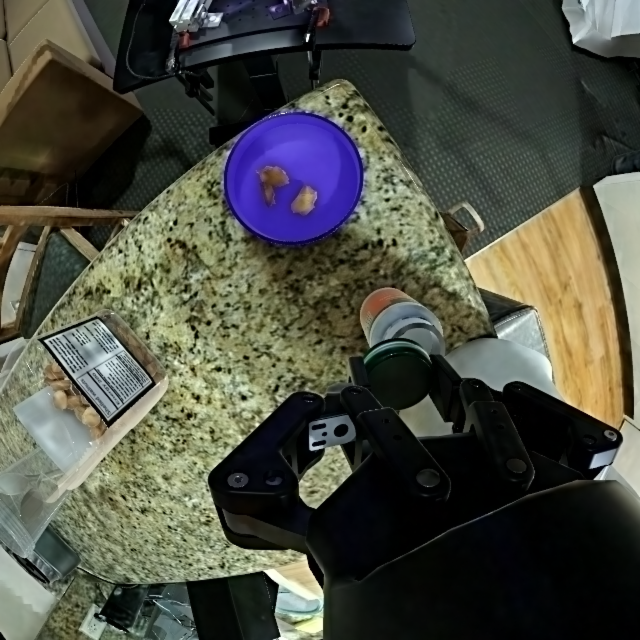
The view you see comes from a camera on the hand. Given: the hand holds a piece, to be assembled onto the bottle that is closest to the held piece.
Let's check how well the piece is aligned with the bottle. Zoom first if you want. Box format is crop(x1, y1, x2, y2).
crop(300, 300, 480, 480)
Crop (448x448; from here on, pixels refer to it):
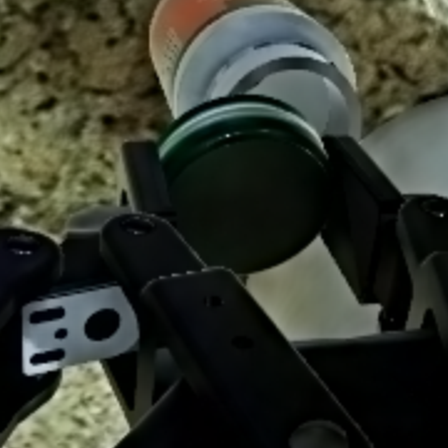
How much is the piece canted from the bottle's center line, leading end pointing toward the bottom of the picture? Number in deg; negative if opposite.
-14
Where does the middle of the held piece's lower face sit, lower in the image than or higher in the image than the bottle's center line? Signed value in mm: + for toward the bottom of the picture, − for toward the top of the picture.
3
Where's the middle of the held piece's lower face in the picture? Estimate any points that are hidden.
(234, 170)
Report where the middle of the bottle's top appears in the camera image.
(290, 131)
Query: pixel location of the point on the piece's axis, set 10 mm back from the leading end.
(242, 198)
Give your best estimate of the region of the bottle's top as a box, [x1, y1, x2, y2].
[214, 56, 362, 200]
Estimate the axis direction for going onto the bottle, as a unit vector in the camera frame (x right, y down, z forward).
[0.03, -0.24, 0.97]
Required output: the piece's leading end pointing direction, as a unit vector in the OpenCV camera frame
[0.02, -0.46, 0.89]
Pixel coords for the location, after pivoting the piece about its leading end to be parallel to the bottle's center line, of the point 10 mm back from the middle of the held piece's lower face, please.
(243, 189)
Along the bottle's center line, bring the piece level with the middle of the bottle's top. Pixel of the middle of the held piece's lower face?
(220, 142)
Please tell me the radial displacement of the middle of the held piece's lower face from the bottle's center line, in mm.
17
